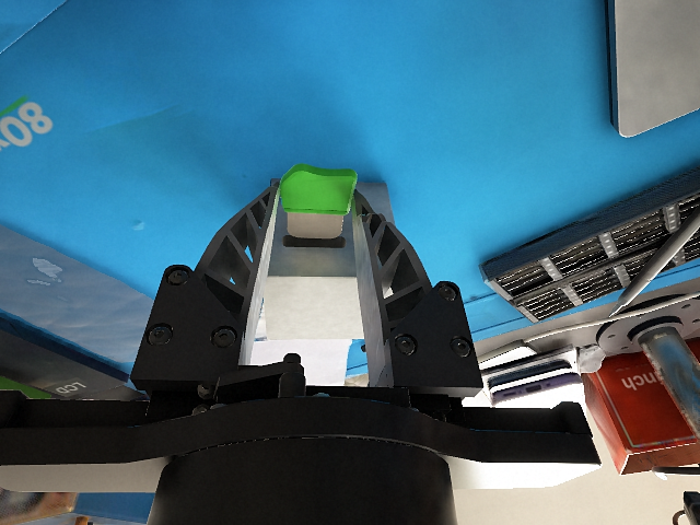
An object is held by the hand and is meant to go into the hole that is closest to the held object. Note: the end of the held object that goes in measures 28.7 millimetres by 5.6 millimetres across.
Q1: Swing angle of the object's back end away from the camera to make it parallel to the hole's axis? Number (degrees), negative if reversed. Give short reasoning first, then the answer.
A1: If it were straight, the object would be seen about 45° from end-on
It's seen about 33° from end-on
Its back end leans 45 - 33 = 12° towards the camera, so its leading end points away from the camera
So: 12
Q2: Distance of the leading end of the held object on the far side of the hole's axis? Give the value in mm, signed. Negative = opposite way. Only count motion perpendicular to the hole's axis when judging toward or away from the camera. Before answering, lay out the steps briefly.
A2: Leading end at (314, 238), hole at (314, 241)
Gap along the axis ≈ 4.1 mm
Pushed straight in, it lands at (313, 244)
Its miss has a component of 2.6 px towards the camera
Scale that way ≈ 1.48 px/mm
Offset = 2.6 / 1.48 = 1.8 mm
So: -1.8
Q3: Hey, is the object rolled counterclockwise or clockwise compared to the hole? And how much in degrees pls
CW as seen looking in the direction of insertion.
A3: 1° clockwise
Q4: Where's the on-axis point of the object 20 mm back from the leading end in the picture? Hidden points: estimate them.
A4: (315, 213)
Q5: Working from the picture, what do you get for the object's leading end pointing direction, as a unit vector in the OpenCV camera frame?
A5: [-0.11, 0.49, 0.87]
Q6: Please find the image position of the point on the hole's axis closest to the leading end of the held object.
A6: (314, 235)
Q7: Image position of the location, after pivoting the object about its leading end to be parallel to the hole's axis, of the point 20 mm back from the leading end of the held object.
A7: (315, 205)
